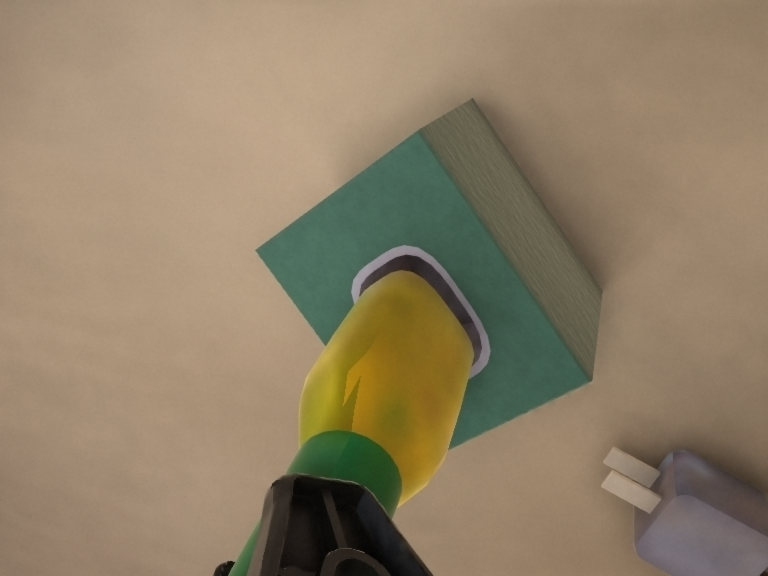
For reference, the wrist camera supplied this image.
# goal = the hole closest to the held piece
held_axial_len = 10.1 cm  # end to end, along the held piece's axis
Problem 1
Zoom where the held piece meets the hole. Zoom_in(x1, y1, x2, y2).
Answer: zoom_in(190, 170, 580, 560)
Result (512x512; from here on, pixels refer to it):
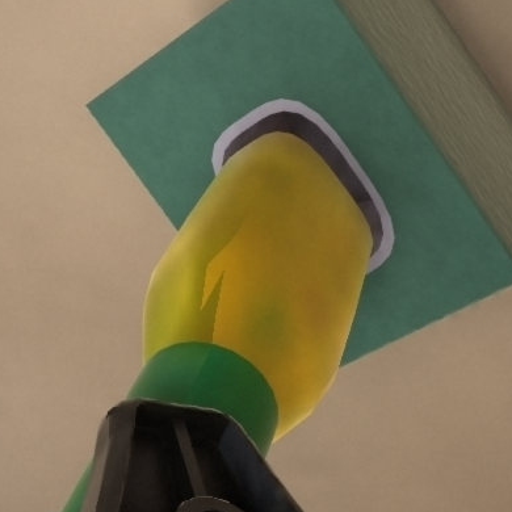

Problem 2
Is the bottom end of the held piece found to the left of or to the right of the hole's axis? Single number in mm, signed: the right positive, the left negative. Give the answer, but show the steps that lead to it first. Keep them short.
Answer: Leading end at (298, 206), hole at (301, 198)
Gap along the axis ≈ 4.3 mm
Pushed straight in, it lands at (304, 197)
Its miss has a component of 3.2 px to the right
Scale that way ≈ 5.49 px/mm
Offset = 3.2 / 5.49 = 0.6 mm
Final answer: 0.6

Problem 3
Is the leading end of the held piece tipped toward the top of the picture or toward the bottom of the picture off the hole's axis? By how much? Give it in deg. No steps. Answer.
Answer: 2 deg up
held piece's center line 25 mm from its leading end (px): (265, 278)
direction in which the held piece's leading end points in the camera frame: [0.24, -0.39, 0.89]
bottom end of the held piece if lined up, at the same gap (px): (295, 208)
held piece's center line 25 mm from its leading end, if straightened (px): (254, 271)
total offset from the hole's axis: 0.7 mm
